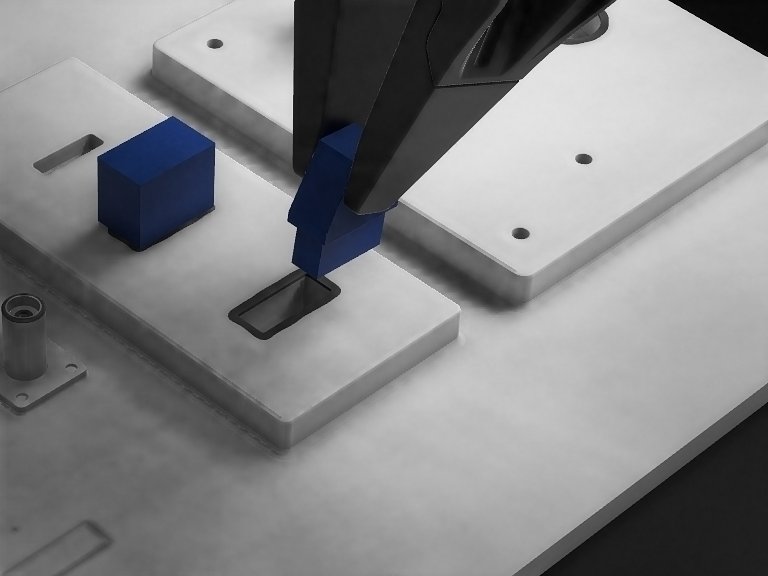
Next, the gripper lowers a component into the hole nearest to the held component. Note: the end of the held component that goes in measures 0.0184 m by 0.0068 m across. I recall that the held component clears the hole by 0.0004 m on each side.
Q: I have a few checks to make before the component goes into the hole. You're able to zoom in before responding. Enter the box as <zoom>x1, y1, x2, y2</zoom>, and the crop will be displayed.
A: <zoom>160, 50, 500, 390</zoom>
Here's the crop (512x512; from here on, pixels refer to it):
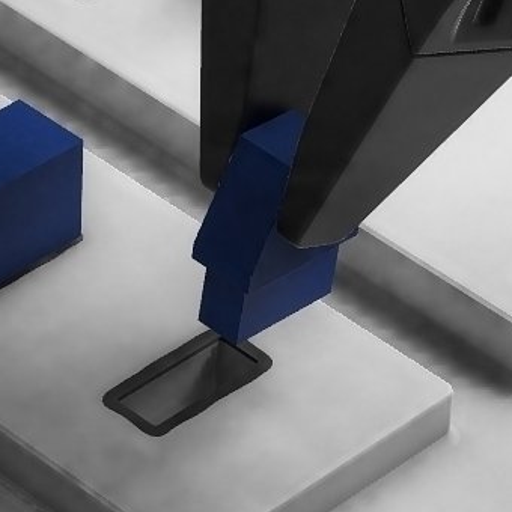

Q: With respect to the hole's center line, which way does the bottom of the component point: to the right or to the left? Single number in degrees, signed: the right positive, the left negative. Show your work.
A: Bottom at (264, 306)
20 mm back along its center line: (286, 180)
If it were straight, that would be at (272, 183)
The difference has a component of 13.3 px to the right
At about 7.93 px/mm, that's 13.3 / 7.93 = 1.7 mm
Its upper end leans asin(1.7 / 20) = 5° that way, so its bottom points to the left
Answer: -5

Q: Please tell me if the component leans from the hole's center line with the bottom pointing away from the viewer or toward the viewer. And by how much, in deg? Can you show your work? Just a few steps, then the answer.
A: Bottom at (264, 306)
20 mm back along its center line: (286, 180)
If it were straight, that would be at (272, 183)
The difference has a component of 3.6 px away from the viewer
At about 4.8 px/mm, that's 3.6 / 4.8 = 0.8 mm
Its upper end leans asin(0.8 / 20) = 2° that way, so its bottom points toward the viewer
Answer: toward, 2°

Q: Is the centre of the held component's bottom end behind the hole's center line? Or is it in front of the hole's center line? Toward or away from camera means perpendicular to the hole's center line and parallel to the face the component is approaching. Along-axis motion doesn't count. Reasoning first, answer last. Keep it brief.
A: Bottom at (264, 306), hole at (188, 380)
Gap along the axis ≈ 11.0 mm
Pushed straight in, it lands at (260, 371)
Its miss has a component of 13.1 px away from the viewer
Scale that way ≈ 4.92 px/mm
Offset = 13.1 / 4.92 = 2.7 mm
Answer: behind

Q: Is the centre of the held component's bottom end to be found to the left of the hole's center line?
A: no

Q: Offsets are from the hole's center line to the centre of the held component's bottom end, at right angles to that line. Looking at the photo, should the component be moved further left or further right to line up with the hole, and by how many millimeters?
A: Further left, 9.3 mm

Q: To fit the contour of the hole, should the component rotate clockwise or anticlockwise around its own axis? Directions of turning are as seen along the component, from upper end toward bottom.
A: clockwise

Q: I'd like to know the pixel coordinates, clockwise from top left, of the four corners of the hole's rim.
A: (114, 399), (220, 334), (261, 361), (155, 427)

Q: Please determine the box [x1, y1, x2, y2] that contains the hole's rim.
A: [114, 334, 261, 427]

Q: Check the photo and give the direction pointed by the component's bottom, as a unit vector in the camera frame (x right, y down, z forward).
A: [-0.15, 0.78, 0.60]

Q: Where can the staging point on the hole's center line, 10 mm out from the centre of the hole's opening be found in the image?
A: (191, 321)
